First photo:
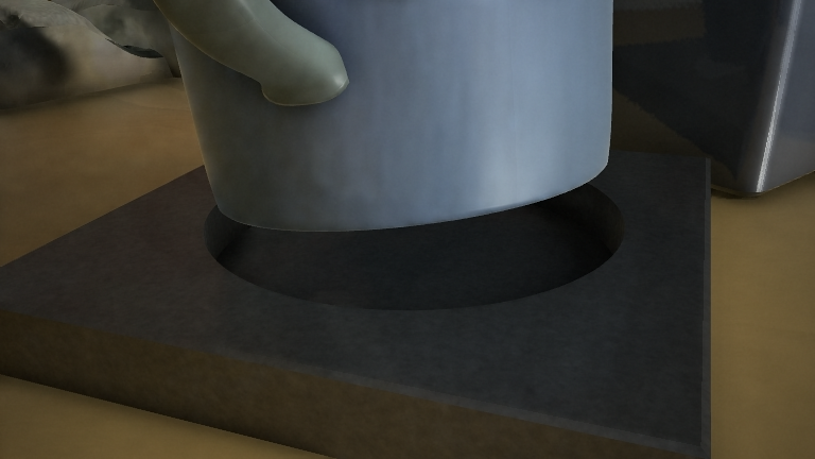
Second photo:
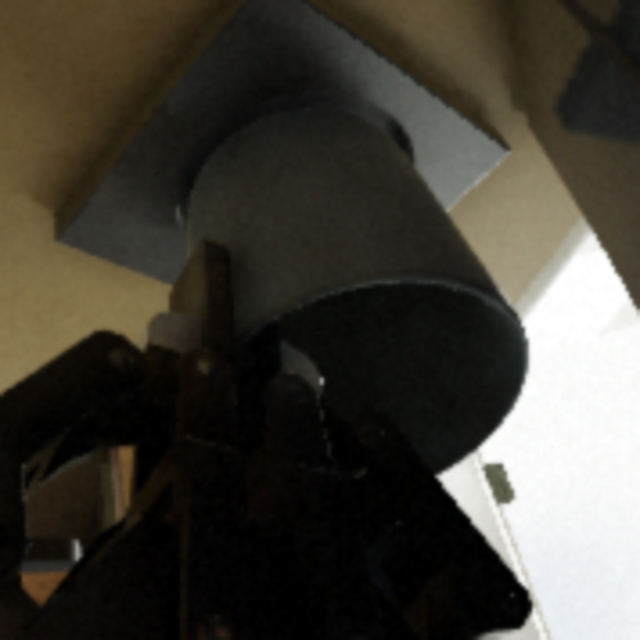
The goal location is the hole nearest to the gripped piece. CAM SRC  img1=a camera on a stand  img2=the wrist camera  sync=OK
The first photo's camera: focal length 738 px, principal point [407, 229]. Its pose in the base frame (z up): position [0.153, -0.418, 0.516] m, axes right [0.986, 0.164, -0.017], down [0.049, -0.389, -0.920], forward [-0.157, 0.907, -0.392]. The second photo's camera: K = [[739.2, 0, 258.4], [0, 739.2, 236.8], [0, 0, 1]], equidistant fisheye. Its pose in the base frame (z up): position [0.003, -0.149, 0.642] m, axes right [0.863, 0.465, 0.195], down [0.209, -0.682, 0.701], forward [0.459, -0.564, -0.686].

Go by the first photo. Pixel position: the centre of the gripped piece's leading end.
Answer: [411, 176]

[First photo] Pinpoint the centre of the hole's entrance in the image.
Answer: [413, 210]

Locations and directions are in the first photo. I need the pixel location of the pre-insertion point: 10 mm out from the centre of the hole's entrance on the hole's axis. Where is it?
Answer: [412, 164]

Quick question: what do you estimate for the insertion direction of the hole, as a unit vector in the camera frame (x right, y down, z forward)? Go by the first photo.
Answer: [0.02, 0.92, 0.39]

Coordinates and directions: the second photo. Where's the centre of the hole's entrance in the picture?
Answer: [299, 193]

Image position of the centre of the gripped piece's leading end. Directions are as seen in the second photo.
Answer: [303, 209]

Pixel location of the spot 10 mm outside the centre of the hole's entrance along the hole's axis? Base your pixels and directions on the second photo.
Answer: [306, 213]

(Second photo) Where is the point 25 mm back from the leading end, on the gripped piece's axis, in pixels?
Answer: [317, 254]

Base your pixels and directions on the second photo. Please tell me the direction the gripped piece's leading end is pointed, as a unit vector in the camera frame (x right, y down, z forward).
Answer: [-0.14, -0.59, 0.79]

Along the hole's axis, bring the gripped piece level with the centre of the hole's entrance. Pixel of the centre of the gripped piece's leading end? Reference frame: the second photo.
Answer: [297, 194]

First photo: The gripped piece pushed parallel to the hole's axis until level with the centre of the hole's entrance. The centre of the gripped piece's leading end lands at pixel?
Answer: [411, 211]

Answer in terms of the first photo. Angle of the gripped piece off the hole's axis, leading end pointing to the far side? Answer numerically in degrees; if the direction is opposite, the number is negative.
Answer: -7

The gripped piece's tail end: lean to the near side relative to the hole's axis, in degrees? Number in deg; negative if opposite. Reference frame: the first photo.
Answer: -7

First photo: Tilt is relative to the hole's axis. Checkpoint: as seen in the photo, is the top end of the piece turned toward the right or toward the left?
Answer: left

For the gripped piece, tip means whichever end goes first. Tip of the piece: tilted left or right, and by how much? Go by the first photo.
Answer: Right by 6°

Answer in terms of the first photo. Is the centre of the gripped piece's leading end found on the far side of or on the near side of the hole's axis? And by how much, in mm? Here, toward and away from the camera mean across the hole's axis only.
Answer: 0.5 mm to the near side
